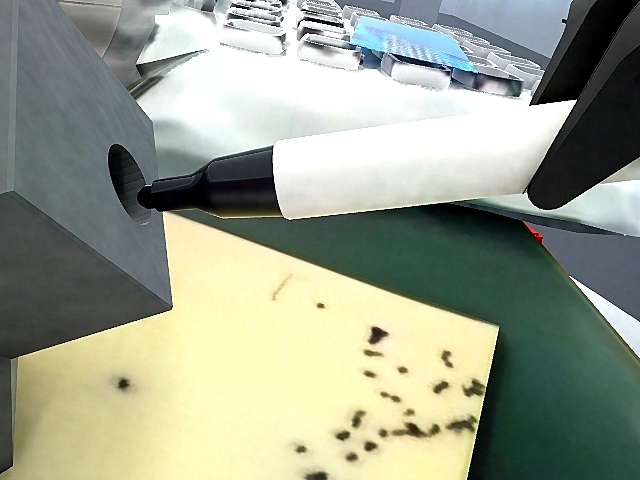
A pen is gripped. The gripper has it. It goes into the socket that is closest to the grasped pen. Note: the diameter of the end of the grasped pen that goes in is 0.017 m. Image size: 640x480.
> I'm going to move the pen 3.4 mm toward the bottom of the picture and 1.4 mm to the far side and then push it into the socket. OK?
Not yet. That move goes the wrong way. Tilt the pen's tail end 10° toward the top of the picture and 3° to the far side, pivoting on its leading end. Shift the pen 3.4 mm toward the top of the picture and 1.4 mm to the far side. Then push it straight in.
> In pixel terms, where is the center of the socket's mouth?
(130, 184)
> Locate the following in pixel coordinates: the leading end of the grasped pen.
(138, 198)
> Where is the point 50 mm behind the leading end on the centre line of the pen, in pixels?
(362, 170)
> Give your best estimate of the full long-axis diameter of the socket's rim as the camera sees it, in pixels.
87 px
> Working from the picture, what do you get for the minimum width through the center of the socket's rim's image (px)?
32 px
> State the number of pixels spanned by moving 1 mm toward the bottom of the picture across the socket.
4.6
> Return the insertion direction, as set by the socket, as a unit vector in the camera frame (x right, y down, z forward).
[-0.95, 0.30, 0.11]
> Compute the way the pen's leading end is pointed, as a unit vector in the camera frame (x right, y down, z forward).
[-0.99, 0.11, 0.13]
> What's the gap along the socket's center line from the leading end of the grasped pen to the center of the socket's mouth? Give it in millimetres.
0.9 mm
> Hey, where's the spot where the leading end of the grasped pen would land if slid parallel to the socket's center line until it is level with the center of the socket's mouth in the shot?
(134, 199)
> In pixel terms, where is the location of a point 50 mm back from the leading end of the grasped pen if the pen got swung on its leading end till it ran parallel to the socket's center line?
(353, 127)
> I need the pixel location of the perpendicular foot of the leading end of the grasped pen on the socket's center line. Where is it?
(134, 183)
